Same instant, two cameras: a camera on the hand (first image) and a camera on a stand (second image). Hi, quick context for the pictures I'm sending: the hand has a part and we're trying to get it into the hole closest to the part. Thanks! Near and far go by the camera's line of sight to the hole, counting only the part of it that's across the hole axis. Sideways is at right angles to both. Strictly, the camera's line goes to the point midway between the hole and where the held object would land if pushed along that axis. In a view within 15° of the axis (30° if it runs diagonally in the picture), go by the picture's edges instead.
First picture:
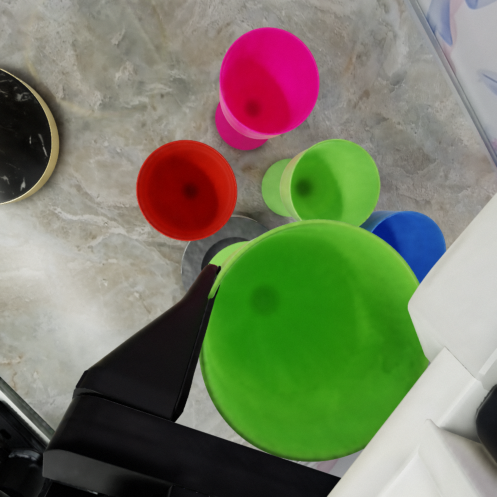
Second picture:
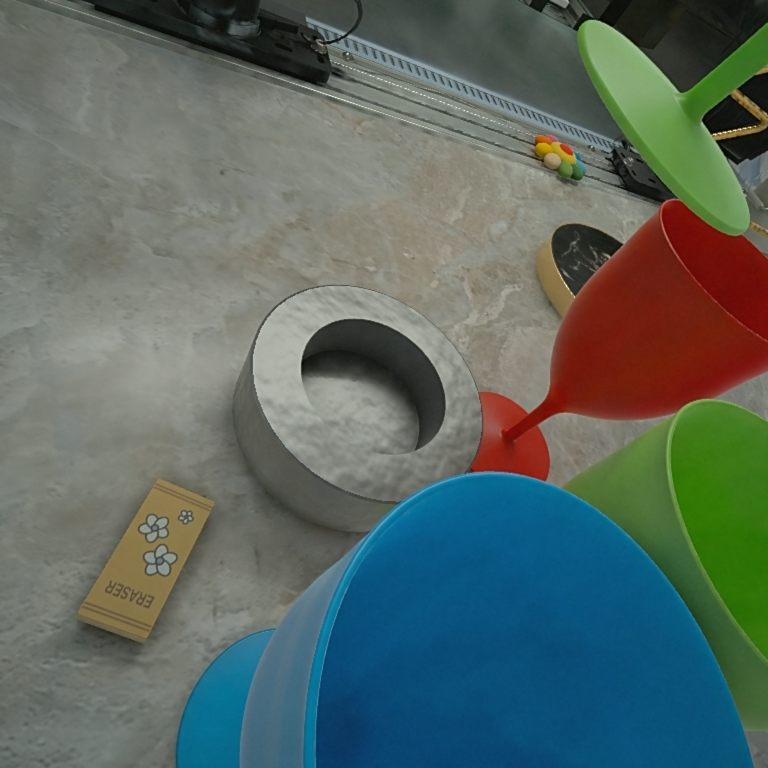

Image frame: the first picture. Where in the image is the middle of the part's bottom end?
(249, 288)
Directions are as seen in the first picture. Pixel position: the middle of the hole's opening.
(234, 269)
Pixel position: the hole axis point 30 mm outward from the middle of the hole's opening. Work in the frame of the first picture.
(237, 275)
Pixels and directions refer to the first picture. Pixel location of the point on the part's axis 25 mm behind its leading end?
(254, 292)
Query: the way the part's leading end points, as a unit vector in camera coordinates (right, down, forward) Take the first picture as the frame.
[-0.14, 0.00, 0.99]
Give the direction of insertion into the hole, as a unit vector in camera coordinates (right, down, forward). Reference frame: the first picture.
[-0.13, -0.16, 0.98]
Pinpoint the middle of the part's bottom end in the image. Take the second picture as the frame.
(664, 128)
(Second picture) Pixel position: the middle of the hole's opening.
(377, 382)
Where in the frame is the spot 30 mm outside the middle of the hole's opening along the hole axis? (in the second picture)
(403, 349)
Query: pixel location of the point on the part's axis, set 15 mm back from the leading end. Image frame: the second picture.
(716, 85)
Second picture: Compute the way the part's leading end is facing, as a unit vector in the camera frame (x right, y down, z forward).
[-0.55, 0.41, 0.73]
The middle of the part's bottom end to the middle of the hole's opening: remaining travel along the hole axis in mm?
159.2 mm
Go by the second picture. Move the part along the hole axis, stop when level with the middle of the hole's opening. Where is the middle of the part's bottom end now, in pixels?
(412, 398)
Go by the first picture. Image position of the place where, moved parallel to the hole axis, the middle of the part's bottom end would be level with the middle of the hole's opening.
(231, 253)
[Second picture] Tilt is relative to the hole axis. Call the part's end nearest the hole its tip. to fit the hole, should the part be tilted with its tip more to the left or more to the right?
right
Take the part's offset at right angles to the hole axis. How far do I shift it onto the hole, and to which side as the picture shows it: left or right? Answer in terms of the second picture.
19.2 mm to the left
